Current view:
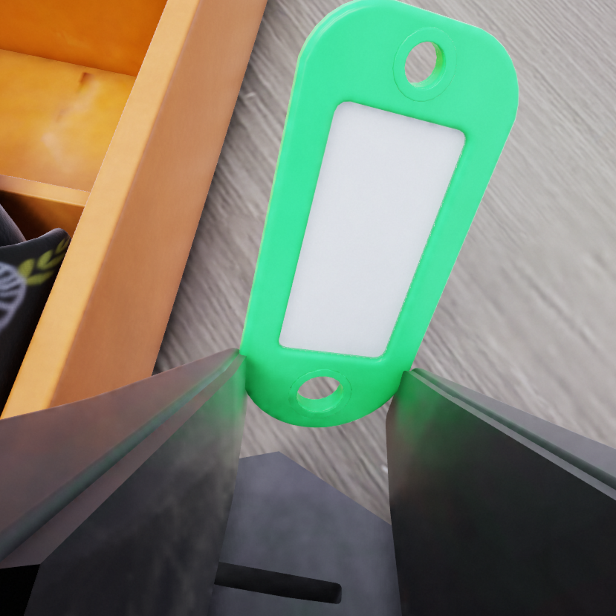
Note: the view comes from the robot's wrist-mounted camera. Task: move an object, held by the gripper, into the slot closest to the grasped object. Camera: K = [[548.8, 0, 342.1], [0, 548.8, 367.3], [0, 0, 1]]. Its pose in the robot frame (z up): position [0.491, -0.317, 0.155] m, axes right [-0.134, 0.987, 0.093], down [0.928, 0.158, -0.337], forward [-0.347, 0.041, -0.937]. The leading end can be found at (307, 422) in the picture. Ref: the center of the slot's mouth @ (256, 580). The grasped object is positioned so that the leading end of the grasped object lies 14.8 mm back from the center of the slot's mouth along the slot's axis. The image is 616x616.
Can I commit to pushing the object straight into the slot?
No. Roll the object 12° clockwise, as seen from its back end. Move the object 0.06 cm left and 1.55 cm closer to the camera. Then push it straight in.

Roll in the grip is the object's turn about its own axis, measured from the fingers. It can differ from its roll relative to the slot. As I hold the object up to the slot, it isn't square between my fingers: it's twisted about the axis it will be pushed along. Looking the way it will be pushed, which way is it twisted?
Counterclockwise

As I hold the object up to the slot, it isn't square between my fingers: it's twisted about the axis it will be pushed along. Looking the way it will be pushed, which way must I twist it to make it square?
Clockwise

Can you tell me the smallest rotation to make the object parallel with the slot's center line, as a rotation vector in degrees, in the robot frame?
[0, -1, 0]

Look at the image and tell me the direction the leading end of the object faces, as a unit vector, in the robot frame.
[0.57, -0.11, -0.82]

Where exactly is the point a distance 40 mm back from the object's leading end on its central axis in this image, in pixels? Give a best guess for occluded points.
(401, 125)

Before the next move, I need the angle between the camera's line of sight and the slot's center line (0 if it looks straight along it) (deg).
34°

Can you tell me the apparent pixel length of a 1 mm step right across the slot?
7.7

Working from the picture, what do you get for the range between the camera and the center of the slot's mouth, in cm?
7.7 cm

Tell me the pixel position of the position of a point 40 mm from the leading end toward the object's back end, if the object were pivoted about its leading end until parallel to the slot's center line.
(397, 122)

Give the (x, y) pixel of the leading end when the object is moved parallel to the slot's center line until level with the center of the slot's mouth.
(286, 494)
